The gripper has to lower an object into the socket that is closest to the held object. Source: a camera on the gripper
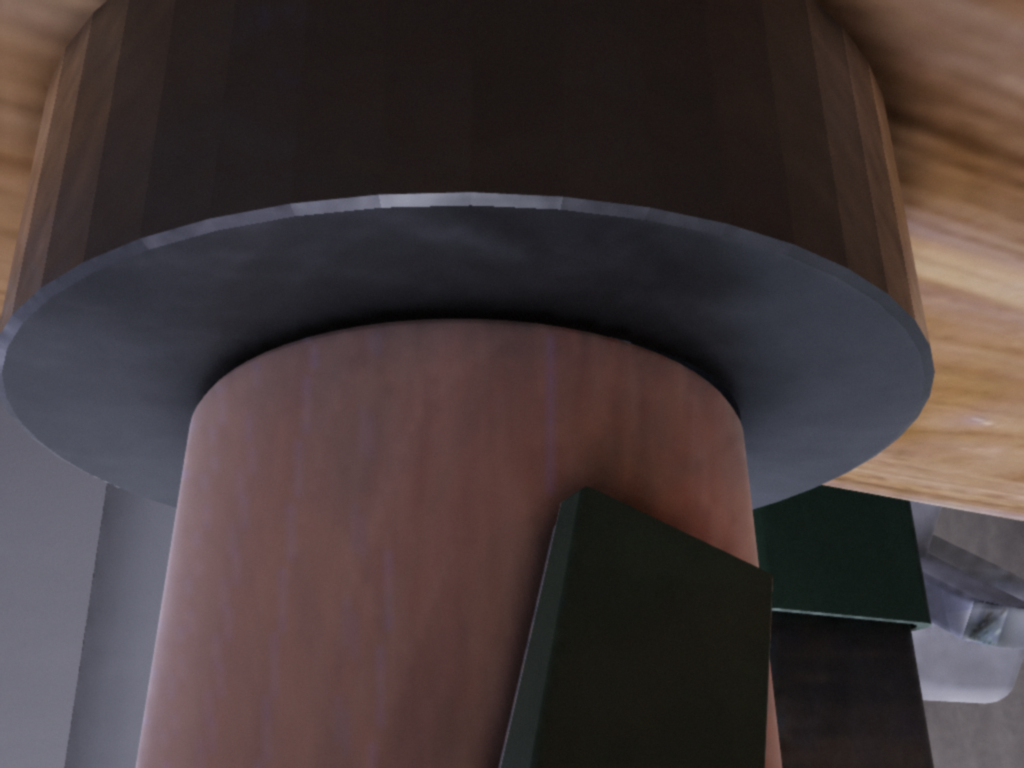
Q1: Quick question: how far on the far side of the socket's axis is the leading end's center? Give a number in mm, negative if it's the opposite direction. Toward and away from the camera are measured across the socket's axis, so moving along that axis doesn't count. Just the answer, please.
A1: -6.9
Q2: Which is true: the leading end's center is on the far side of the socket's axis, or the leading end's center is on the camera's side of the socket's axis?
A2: camera's side
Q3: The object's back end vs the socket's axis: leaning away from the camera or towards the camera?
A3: towards
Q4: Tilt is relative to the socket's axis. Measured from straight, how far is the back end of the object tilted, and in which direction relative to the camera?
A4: 4°, toward the camera
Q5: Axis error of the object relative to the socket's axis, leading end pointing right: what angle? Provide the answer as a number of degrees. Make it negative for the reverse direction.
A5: 1
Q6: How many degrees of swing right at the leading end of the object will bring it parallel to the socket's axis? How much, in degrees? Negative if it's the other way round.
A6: -1
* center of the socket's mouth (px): (471, 440)
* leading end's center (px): (469, 456)
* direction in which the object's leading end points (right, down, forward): [0.00, -0.89, 0.46]
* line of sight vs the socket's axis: 70 deg
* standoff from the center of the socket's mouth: 4.9 mm
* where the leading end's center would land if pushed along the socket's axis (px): (469, 424)
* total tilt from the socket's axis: 4 deg
